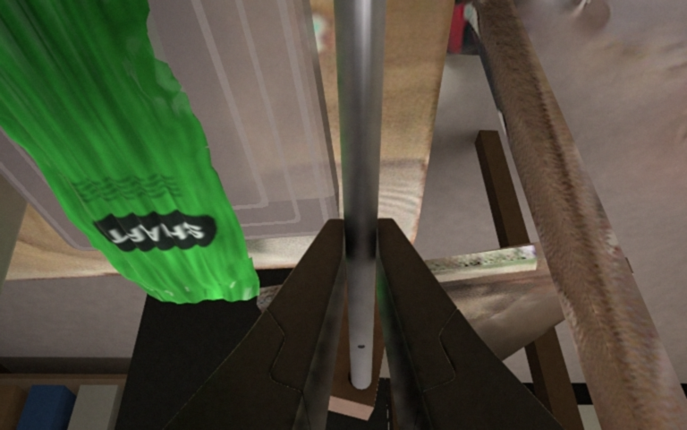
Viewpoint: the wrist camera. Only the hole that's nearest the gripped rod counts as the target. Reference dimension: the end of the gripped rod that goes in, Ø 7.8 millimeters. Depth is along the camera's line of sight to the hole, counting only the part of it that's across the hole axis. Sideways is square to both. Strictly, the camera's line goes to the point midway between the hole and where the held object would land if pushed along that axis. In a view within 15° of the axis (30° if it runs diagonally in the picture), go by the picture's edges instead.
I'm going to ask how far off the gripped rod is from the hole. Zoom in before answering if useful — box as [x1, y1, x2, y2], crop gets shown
[300, 330, 400, 430]
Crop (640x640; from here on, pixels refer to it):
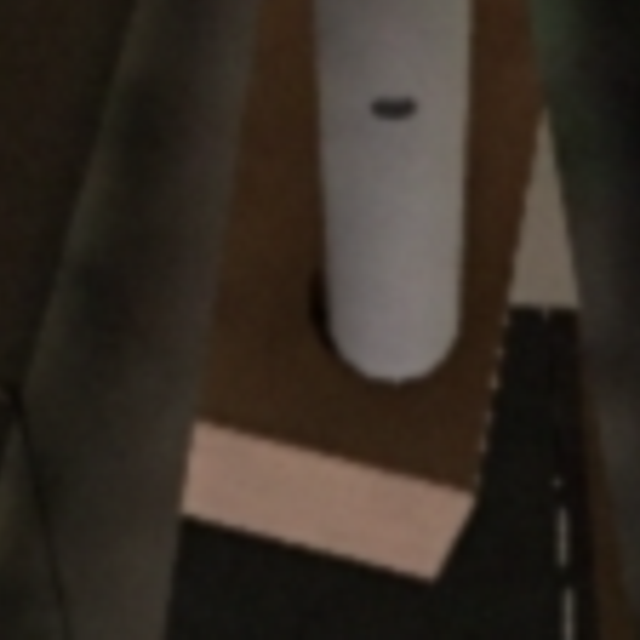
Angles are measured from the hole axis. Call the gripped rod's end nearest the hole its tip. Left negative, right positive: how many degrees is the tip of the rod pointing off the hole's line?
8°
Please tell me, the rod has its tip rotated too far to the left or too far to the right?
Too far to the right.
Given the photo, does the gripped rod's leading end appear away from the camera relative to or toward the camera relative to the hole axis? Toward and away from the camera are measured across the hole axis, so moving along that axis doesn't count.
Toward
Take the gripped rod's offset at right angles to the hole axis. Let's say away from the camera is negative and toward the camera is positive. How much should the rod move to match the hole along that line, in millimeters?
-4.0 mm
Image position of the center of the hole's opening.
(378, 301)
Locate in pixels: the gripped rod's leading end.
(393, 321)
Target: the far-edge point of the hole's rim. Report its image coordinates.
(404, 236)
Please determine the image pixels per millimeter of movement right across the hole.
16.0
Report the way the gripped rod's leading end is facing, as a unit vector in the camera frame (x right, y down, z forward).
[0.03, 0.61, 0.79]
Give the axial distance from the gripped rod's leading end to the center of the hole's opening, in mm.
8.4 mm
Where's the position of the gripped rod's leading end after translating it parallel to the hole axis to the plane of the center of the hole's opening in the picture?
(374, 367)
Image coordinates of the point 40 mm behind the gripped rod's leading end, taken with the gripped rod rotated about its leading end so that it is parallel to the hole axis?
(502, 49)
